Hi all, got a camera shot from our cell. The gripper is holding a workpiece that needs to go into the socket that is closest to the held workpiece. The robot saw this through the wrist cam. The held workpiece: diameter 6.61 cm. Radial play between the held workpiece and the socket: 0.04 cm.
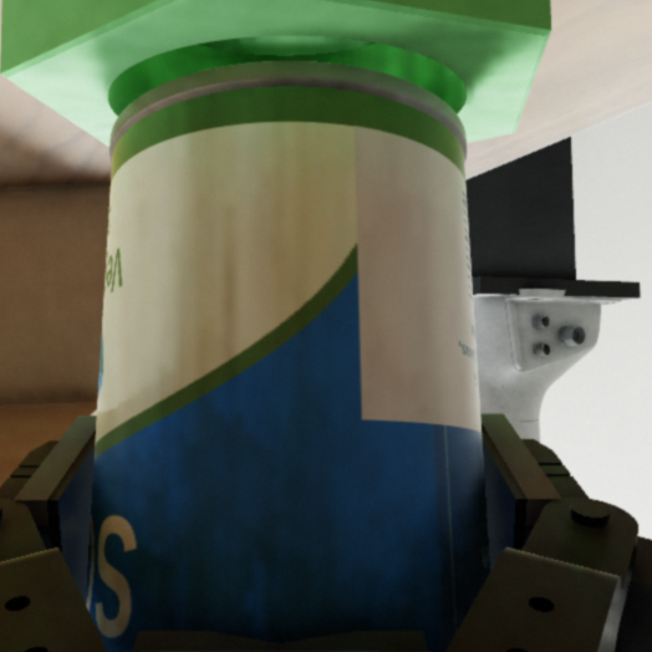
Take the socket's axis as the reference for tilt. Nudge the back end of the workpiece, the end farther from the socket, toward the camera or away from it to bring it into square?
Away from it
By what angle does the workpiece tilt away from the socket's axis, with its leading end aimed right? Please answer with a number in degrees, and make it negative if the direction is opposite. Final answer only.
0.1
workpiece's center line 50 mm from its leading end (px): (288, 419)
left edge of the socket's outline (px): (112, 109)
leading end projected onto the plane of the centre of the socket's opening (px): (287, 108)
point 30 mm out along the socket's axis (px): (287, 264)
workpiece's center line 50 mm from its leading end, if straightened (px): (289, 420)
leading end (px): (288, 155)
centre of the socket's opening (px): (287, 108)
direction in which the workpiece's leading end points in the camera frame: [0.00, -0.97, 0.25]
